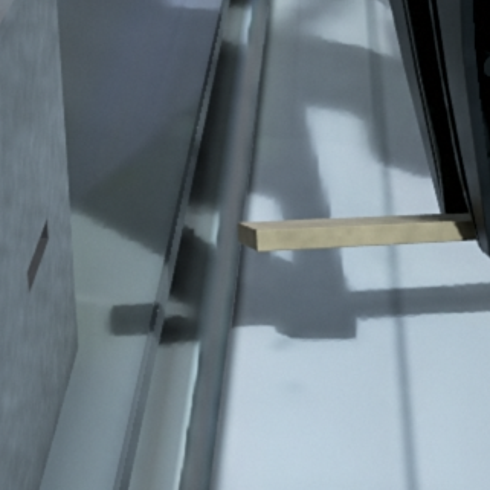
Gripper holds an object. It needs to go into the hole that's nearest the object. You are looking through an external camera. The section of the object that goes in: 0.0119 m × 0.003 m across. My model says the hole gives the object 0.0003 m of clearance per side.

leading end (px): (244, 236)
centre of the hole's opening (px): (38, 254)
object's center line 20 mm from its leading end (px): (375, 230)
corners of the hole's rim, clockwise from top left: (46, 219), (48, 239), (29, 292), (27, 271)
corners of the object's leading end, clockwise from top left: (237, 222), (251, 230), (251, 252), (238, 242)
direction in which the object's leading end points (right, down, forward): [-0.95, 0.09, -0.29]
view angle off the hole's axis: 78 degrees
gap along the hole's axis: 29.0 mm
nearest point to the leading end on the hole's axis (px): (240, 275)
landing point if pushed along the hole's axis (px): (36, 214)

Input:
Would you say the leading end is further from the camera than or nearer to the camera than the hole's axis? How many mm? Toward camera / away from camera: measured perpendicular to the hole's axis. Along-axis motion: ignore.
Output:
nearer, 3.1 mm

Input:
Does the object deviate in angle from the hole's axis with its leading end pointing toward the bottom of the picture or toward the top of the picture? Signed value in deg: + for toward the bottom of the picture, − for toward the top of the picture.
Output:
9

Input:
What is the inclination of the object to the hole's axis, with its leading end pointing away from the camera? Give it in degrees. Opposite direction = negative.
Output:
-10

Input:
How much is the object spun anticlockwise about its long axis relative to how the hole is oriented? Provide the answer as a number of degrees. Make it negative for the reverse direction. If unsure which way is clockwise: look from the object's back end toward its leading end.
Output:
-30
